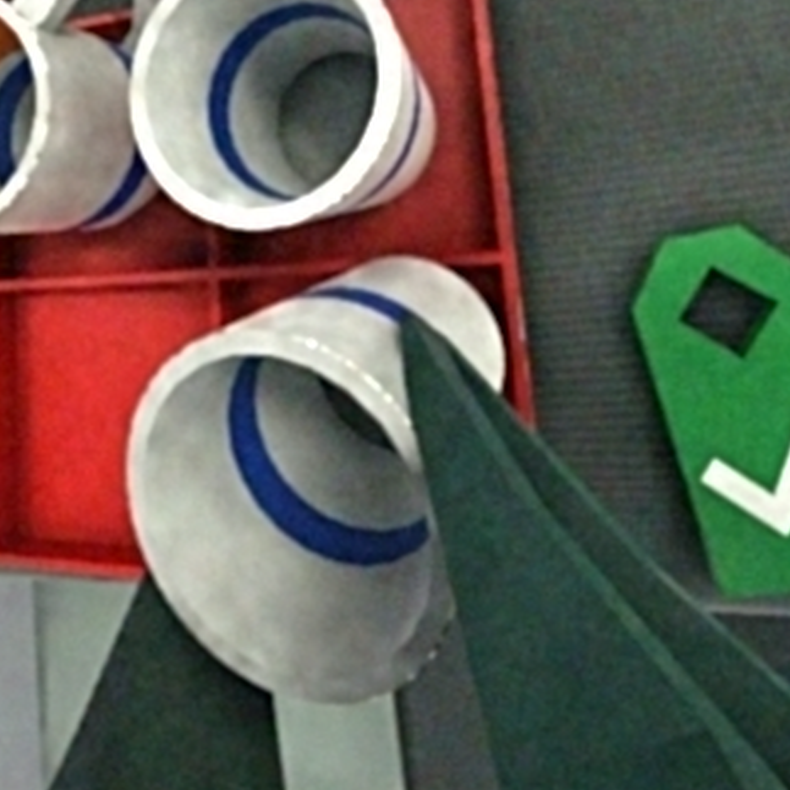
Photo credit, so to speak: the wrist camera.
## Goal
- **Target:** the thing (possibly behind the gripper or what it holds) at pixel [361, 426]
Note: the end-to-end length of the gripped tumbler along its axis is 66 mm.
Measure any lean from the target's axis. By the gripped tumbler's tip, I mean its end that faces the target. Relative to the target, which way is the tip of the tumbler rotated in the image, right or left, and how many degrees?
Right, 6 degrees
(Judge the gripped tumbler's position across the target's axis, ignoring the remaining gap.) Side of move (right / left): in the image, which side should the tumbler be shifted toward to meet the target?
Left
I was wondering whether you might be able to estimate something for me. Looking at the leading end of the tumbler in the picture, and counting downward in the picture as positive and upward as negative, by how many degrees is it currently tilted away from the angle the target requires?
-8°
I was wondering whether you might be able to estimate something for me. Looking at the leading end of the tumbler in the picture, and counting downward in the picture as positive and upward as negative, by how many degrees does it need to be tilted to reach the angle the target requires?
+8°
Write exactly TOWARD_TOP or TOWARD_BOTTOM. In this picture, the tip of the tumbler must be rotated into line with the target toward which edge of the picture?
TOWARD_BOTTOM
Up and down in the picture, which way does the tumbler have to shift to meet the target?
Down
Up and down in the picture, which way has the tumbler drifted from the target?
Up
